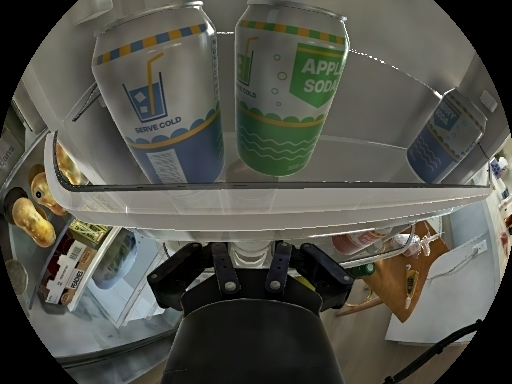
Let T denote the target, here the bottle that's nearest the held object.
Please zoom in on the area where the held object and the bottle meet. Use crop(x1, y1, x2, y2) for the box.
crop(210, 190, 310, 290)
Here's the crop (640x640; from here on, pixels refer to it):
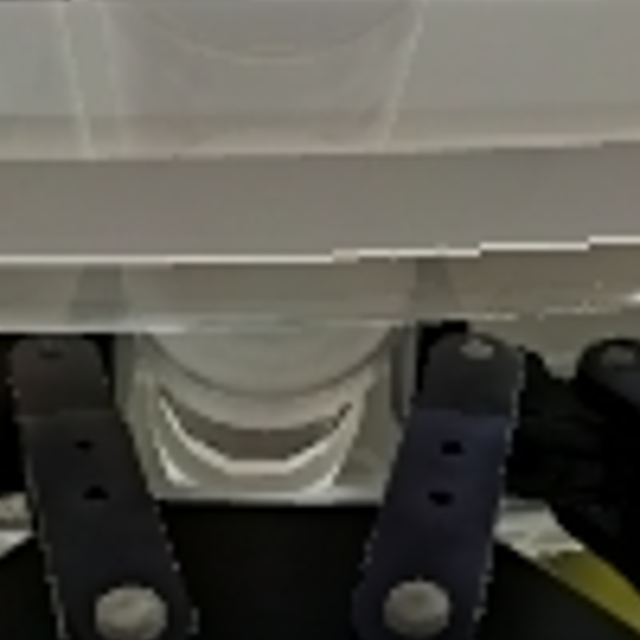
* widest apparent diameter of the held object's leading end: 273 px
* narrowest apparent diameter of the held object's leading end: 252 px
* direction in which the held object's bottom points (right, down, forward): [-0.04, 0.55, 0.83]
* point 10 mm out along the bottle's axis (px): [260, 348]
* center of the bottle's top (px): [258, 363]
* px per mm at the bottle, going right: 5.4

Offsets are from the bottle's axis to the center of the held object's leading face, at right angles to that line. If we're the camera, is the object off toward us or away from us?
away from us

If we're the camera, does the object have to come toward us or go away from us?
toward us
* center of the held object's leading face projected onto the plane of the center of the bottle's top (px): [259, 349]
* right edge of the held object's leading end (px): [401, 312]
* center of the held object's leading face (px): [265, 298]
